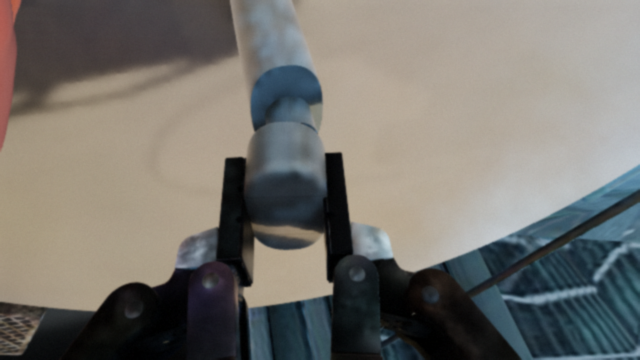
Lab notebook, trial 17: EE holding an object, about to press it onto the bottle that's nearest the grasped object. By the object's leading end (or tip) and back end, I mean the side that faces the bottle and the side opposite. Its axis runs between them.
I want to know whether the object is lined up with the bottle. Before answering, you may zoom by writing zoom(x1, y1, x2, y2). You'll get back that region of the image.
zoom(230, 110, 390, 270)
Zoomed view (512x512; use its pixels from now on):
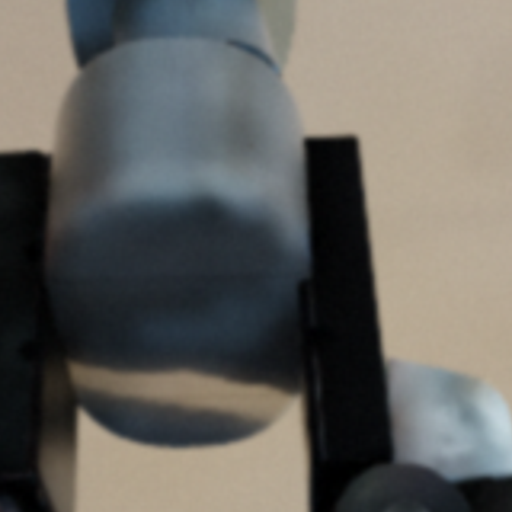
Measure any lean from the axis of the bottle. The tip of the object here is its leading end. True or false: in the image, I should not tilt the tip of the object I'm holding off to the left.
False
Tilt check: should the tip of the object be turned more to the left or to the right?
left
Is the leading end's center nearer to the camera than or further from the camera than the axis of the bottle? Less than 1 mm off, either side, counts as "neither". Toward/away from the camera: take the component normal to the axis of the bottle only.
further
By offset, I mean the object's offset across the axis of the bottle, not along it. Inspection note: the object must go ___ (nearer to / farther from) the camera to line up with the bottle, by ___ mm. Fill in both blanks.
Nearer to, 3.8 mm
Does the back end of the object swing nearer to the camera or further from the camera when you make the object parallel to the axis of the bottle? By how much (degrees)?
further, 4°
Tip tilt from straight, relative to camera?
4° away from the camera.
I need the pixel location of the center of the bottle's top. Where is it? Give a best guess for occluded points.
x=206, y=98
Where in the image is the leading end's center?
x=184, y=189
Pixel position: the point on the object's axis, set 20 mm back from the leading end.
x=183, y=336
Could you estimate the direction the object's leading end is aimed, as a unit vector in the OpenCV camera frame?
[-0.05, -0.76, 0.64]
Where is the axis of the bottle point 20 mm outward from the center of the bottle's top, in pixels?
x=242, y=235
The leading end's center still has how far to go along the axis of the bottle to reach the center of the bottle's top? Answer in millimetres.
9.1 mm
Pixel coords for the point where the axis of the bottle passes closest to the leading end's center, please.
x=222, y=158
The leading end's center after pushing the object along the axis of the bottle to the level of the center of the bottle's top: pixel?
x=170, y=130
